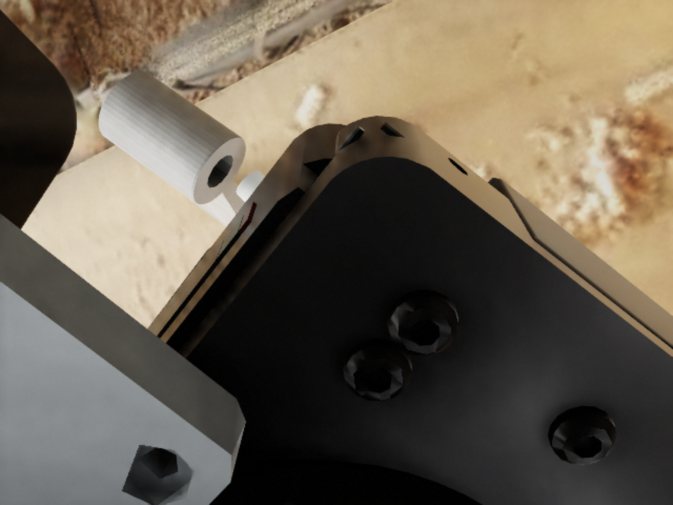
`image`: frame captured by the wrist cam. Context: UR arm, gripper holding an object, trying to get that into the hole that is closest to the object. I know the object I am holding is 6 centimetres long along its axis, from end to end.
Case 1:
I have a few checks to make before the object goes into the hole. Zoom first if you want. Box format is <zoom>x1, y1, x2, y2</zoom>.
<zoom>170, 110, 280, 220</zoom>
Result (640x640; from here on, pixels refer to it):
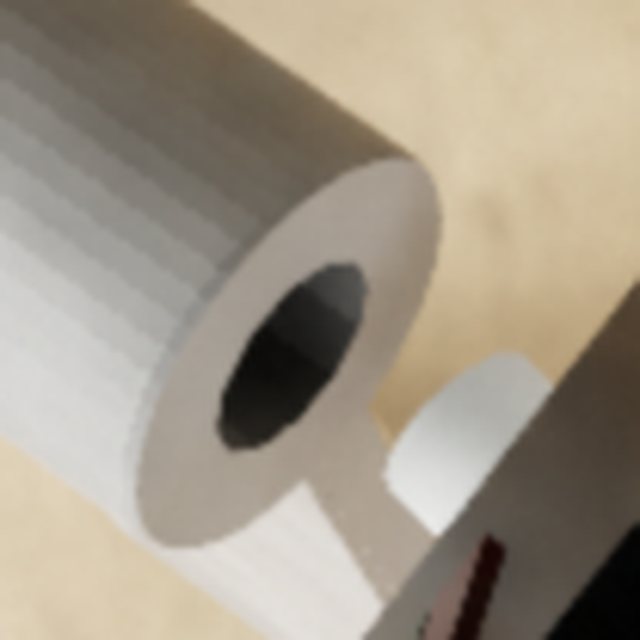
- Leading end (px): (457, 422)
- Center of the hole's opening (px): (293, 357)
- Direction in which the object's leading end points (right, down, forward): [-0.69, -0.69, 0.21]
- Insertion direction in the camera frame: [-0.80, -0.57, 0.20]
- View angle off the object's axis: 69 degrees

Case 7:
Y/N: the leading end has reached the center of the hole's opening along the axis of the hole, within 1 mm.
No
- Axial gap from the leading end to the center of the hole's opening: 6 mm
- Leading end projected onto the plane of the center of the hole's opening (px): (353, 349)

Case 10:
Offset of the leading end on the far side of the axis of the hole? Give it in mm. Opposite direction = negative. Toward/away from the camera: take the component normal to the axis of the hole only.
5

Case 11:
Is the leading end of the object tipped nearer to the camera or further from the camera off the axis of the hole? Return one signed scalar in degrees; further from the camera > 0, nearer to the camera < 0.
1

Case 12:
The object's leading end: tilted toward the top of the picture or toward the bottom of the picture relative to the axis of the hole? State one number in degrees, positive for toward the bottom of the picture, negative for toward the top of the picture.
-10

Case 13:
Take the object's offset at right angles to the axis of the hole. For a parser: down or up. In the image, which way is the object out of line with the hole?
up
